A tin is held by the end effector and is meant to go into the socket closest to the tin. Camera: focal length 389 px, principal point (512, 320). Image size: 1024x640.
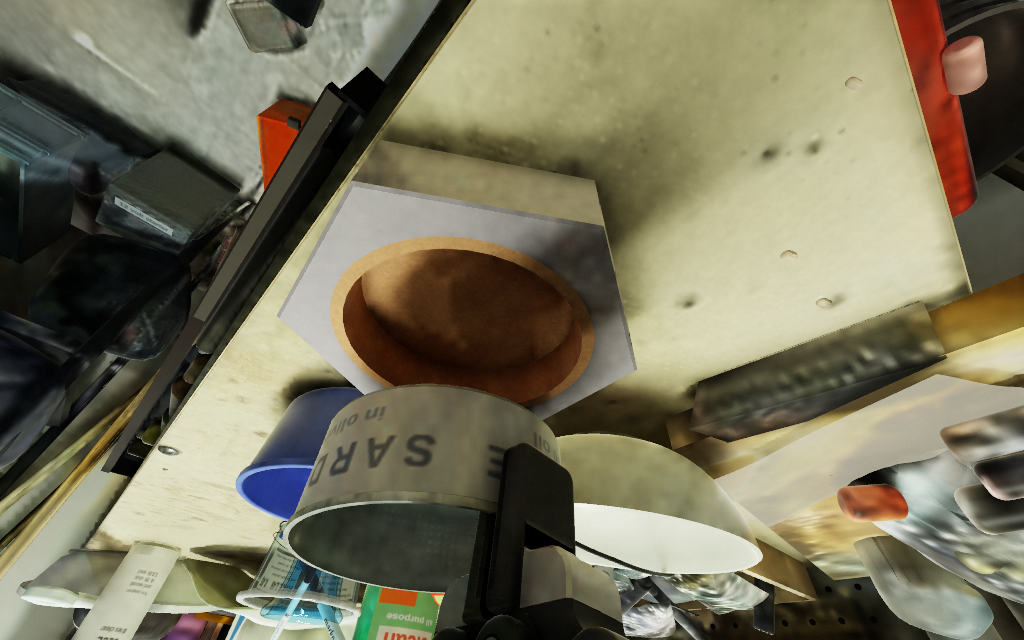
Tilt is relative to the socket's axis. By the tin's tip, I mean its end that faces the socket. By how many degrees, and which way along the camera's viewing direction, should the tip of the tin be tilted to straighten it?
3° toward the camera
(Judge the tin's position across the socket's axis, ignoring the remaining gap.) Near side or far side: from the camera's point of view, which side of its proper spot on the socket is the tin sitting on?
Far side
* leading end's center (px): (447, 450)
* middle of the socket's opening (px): (463, 345)
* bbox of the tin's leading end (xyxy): [331, 382, 557, 496]
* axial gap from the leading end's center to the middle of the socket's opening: 25.7 mm
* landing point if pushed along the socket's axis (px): (457, 390)
